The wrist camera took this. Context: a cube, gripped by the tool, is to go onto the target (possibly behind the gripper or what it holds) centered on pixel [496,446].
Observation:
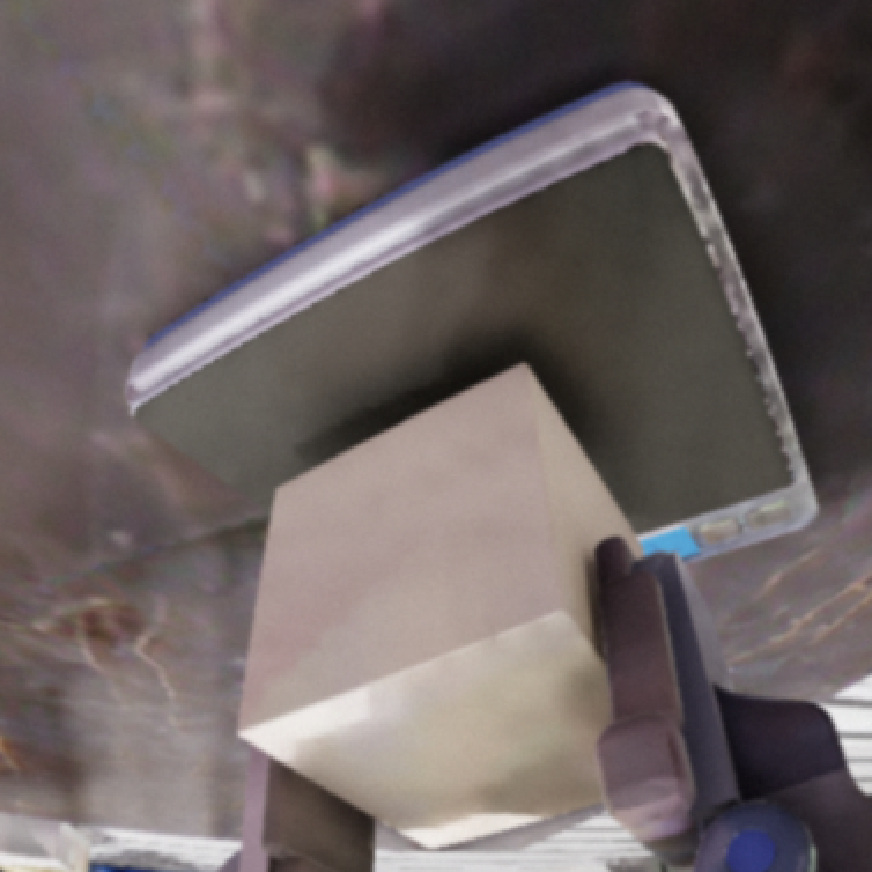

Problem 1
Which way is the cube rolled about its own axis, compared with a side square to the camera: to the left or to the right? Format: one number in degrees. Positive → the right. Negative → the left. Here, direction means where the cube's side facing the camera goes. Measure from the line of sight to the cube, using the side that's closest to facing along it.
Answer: -28

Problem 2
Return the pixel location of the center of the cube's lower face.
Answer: (467, 517)

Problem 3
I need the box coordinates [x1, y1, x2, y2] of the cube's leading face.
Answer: [274, 359, 642, 631]

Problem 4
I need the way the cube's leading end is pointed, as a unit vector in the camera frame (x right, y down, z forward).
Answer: [-0.05, -0.75, 0.66]

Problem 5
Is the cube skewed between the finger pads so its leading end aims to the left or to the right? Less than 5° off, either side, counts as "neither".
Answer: neither

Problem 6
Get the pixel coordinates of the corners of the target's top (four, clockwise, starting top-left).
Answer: (120, 413), (665, 133), (801, 487), (409, 612)

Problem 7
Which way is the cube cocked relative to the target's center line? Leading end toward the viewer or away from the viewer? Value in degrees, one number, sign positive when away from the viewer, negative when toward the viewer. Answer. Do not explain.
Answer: 12

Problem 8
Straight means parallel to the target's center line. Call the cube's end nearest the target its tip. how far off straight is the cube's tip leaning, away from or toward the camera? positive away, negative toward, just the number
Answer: +12°

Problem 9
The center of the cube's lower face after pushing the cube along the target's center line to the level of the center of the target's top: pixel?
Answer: (464, 466)

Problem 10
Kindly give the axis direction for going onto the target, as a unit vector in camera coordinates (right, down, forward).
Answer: [-0.06, -0.87, 0.49]

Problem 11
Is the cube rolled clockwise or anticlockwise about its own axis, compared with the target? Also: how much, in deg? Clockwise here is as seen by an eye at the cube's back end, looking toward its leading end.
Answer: 0°

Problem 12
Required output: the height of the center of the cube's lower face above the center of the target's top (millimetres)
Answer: 11.5 mm

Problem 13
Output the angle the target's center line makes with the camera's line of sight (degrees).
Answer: 52°

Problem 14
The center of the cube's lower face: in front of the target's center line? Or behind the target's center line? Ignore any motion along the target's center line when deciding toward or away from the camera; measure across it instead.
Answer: behind

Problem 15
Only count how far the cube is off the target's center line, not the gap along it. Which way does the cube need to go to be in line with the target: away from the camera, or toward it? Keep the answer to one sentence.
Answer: It needs to go toward the camera.

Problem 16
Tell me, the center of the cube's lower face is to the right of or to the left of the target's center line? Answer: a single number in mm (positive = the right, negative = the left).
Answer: -6.3

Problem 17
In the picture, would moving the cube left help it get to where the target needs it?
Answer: No

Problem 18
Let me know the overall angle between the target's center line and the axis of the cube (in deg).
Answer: 12°
